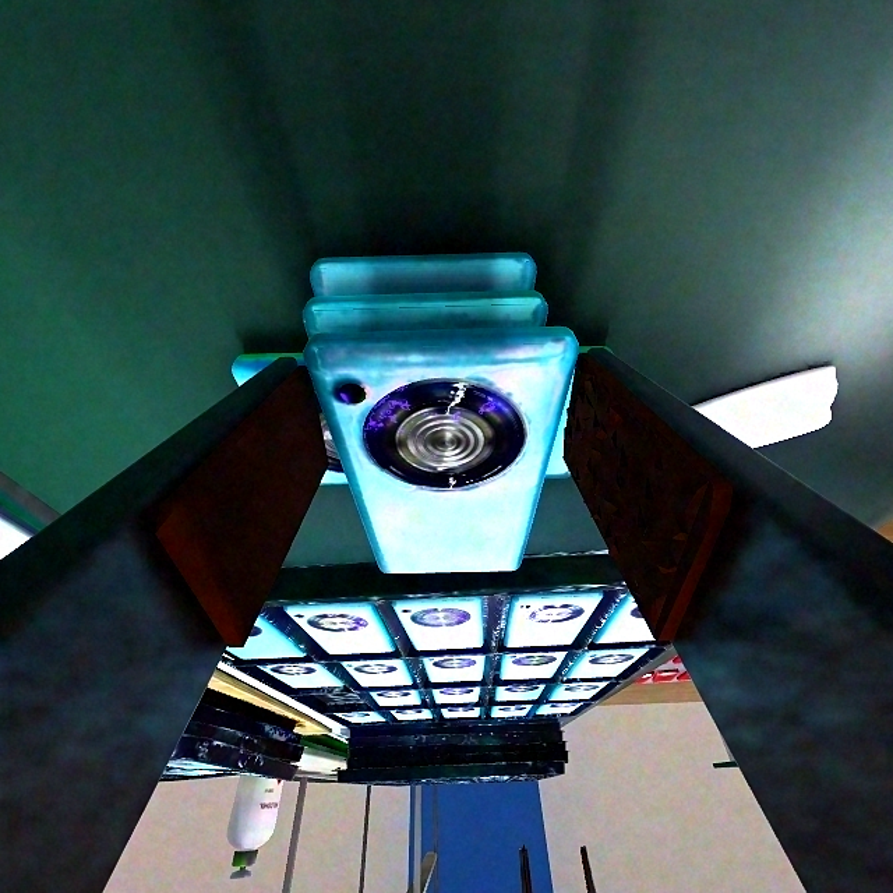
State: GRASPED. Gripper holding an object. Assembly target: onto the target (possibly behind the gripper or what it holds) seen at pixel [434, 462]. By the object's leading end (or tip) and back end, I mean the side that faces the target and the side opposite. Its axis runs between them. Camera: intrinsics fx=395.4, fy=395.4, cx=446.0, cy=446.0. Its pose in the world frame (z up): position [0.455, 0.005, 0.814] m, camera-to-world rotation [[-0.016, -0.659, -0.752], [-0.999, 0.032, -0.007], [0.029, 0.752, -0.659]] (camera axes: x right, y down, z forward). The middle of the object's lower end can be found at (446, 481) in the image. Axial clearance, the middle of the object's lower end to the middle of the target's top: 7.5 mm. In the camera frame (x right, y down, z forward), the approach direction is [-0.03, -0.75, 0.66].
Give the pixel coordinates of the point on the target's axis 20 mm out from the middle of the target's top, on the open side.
(434, 517)

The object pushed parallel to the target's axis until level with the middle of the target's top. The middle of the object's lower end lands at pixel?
(445, 461)

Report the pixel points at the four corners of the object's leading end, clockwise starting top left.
(303, 330), (577, 322), (518, 556), (381, 559)

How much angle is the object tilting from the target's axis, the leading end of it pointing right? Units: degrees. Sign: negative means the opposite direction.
1.0

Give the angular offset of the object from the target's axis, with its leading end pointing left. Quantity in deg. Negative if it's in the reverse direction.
-1.0

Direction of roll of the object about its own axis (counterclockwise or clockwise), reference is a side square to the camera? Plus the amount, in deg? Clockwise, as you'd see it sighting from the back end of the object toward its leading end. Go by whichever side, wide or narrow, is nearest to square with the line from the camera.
counterclockwise, 0.9°

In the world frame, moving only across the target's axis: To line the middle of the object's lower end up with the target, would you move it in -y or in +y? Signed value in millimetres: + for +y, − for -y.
3.6

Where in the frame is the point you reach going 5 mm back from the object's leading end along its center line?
(446, 494)

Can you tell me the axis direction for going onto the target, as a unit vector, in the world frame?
[0.00, 0.00, -1.00]

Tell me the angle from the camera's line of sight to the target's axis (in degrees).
51.0°
